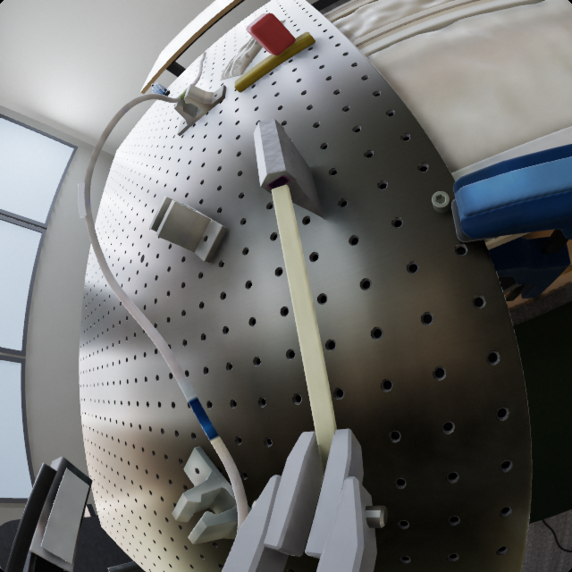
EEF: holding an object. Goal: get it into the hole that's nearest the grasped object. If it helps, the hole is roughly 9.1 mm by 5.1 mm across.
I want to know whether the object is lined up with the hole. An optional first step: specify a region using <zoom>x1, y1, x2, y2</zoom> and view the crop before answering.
<zoom>230, 160, 330, 260</zoom>
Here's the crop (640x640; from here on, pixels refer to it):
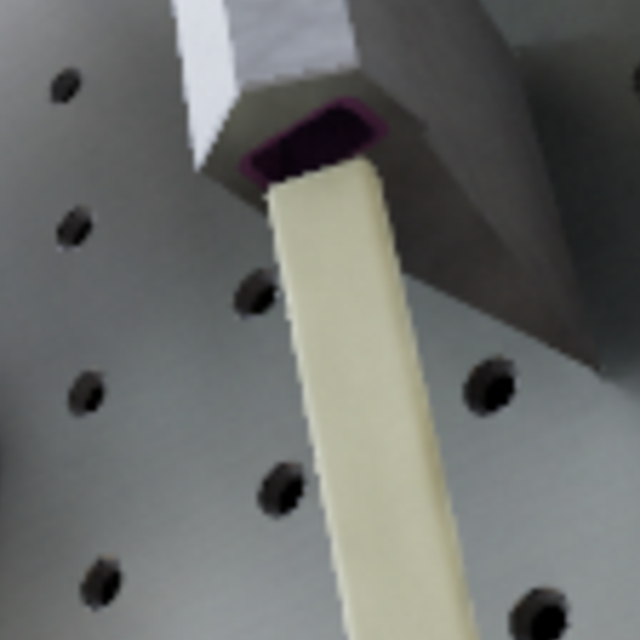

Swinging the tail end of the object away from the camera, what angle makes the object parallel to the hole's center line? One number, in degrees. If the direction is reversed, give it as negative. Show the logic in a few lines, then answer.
If it were straight, the object would be seen about 49° from end-on
It's seen about 54° from end-on
Its tail end leans 54 - 49 = 5° further from the camera, so its leading end points nearer to the camera
Final answer: -5

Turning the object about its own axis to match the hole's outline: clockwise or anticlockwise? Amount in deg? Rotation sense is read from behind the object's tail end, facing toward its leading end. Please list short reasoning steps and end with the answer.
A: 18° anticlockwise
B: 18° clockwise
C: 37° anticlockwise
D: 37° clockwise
Across its leading end, its midline runs from (271, 197) to (373, 163)
Matched to the hole, that would run from (279, 205) to (365, 155)
So it's rolled about 18° clockwise
Final answer: A

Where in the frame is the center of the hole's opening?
(312, 147)

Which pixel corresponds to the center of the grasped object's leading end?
(321, 180)

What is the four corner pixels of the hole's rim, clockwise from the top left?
(243, 161), (340, 100), (382, 133), (286, 192)

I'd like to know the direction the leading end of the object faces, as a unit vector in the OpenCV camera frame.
[-0.17, -0.95, 0.27]

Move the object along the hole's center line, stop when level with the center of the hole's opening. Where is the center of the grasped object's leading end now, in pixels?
(316, 152)

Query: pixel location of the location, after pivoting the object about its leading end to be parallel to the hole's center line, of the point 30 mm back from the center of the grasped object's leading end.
(384, 525)
